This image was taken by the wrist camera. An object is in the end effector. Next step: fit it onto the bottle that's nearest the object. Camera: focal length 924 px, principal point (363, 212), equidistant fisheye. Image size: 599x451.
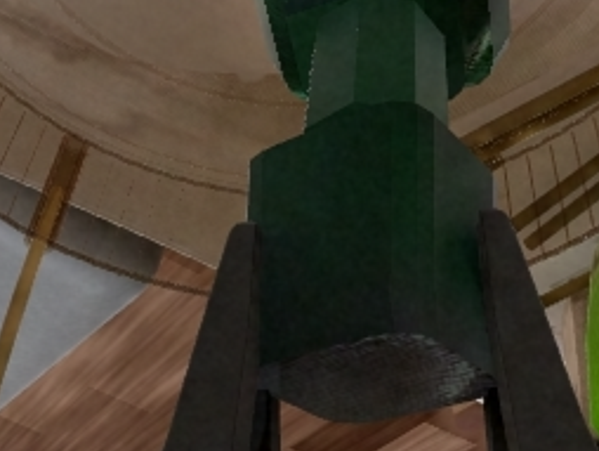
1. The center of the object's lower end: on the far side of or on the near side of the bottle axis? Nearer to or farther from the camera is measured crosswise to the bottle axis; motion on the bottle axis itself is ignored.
Near side
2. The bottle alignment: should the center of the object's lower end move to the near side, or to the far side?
Far side
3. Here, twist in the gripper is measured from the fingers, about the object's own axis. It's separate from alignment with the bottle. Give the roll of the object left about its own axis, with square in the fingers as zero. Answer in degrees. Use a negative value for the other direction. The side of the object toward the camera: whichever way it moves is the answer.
31
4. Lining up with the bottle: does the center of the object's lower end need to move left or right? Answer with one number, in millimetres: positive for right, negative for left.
0
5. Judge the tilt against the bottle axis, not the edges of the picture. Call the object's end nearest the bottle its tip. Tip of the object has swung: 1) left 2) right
1
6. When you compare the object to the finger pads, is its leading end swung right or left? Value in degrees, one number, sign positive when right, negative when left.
2
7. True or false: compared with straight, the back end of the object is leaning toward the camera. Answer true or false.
false
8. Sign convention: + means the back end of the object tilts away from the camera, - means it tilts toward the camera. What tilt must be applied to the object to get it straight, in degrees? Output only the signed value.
-12
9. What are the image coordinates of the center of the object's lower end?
(373, 177)
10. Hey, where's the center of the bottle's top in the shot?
(373, 161)
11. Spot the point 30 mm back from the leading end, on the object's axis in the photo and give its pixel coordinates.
(373, 369)
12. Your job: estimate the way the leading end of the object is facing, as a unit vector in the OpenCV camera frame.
[0.01, -0.85, 0.52]
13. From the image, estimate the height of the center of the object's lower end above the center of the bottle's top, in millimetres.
7 mm
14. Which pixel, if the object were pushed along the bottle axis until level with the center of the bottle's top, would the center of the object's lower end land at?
(375, 147)
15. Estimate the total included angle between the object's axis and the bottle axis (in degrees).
13°
